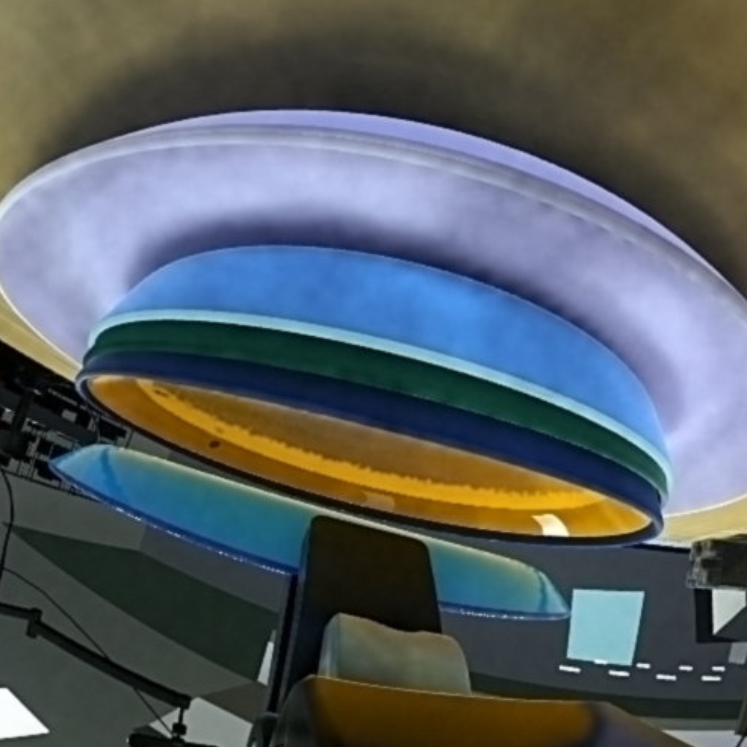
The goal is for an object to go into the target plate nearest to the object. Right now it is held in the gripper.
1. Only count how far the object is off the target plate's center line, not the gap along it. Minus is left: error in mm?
-11.2 mm
